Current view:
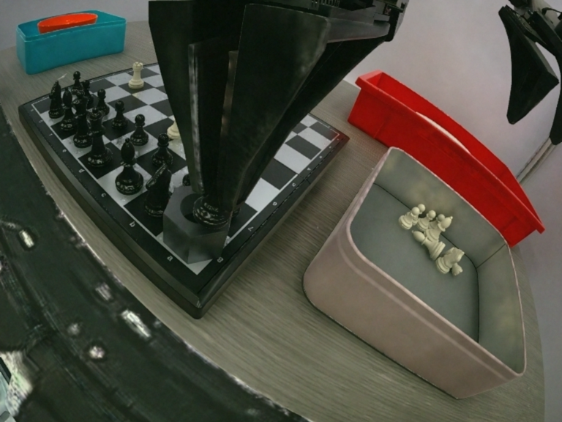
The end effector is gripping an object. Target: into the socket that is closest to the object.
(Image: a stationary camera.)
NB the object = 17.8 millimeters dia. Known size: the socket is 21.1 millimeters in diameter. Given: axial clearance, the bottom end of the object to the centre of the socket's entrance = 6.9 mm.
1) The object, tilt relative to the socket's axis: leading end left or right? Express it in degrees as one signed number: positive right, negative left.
-4.9
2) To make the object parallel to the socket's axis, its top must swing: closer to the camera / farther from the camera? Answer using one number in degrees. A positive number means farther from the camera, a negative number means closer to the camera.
-9.5
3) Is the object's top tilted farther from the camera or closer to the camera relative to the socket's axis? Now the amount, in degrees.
9.5° farther
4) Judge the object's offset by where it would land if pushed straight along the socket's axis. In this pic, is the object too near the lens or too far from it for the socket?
Too near
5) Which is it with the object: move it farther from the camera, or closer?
Move it farther from the camera, 10.4 mm.
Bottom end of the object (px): [210, 216]
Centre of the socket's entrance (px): [200, 207]
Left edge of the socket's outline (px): [180, 203]
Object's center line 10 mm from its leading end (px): [216, 200]
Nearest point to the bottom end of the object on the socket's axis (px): [201, 198]
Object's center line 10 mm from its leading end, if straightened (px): [213, 202]
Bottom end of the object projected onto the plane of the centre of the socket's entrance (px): [208, 225]
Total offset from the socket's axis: 12.0 mm
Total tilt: 10.7°
